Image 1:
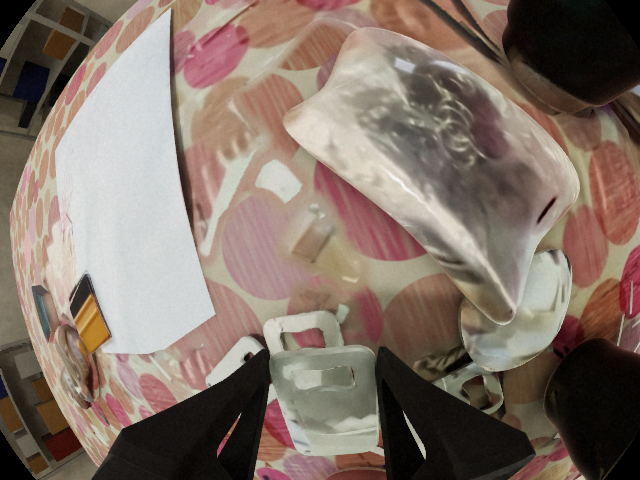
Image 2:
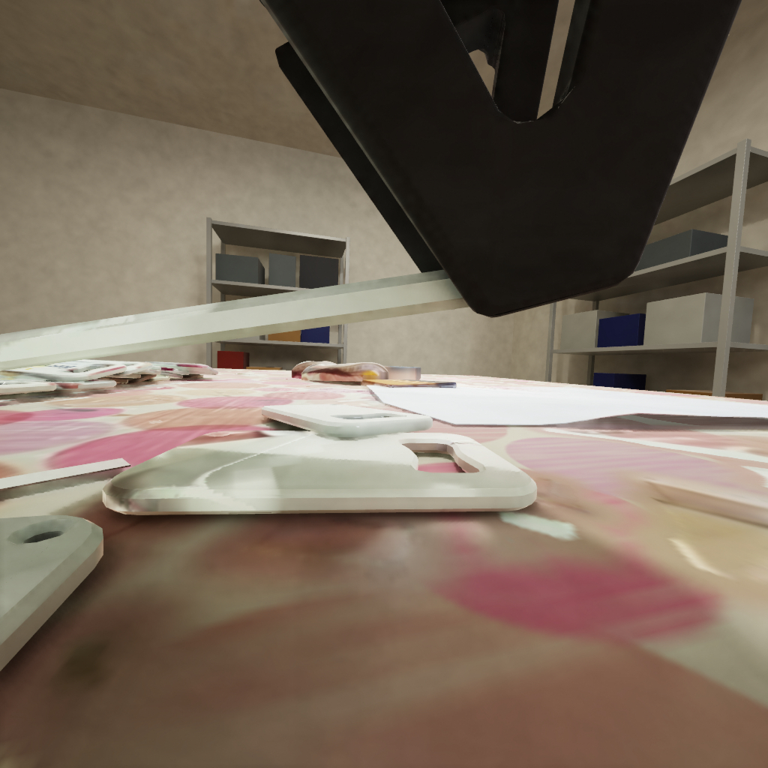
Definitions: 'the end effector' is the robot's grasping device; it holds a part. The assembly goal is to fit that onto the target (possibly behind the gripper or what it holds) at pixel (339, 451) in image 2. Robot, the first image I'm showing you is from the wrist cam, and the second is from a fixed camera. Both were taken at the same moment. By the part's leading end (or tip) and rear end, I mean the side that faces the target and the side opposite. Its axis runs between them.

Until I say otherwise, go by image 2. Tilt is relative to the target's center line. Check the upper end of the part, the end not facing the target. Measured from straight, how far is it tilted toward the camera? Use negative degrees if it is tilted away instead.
8°
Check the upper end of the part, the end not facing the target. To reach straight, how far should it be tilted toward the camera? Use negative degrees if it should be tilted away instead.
-8°
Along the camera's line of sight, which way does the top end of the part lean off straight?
Toward the camera
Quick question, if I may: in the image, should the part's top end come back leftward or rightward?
It should come back 11° rightward.
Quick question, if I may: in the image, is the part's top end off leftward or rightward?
It is off 11° leftward.
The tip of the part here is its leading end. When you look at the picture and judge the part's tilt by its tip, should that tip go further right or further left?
The tip should go further left.
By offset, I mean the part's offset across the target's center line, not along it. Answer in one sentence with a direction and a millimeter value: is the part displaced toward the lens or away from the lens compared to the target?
It is displaced 15.9 mm toward the lens.
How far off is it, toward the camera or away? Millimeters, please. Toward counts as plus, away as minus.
+15.9 mm
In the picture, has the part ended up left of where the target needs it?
Yes
